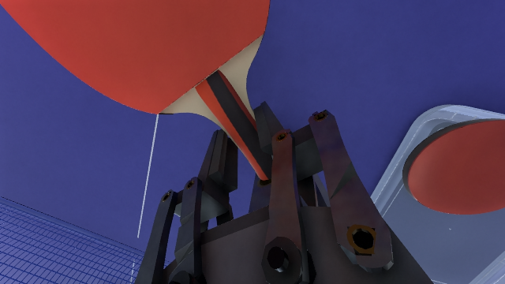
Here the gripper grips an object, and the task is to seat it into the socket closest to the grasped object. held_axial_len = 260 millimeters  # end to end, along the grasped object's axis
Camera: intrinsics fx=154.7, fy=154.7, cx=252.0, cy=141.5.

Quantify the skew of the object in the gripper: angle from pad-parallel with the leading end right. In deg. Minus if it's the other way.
1.2
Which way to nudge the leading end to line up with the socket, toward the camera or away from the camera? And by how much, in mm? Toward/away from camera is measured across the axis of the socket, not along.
Hard to tell from this view: somewhere between 4.0 mm toward and 6.0 mm away. I'd look again from closer, or from another side.
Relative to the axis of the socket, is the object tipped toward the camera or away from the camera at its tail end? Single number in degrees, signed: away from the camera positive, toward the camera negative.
-13.4
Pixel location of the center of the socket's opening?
[273, 173]
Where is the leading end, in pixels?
[273, 169]
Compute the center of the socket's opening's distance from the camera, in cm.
16.5 cm
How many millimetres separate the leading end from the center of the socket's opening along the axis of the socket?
4.8 mm
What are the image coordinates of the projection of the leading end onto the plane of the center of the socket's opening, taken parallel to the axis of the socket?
[276, 172]
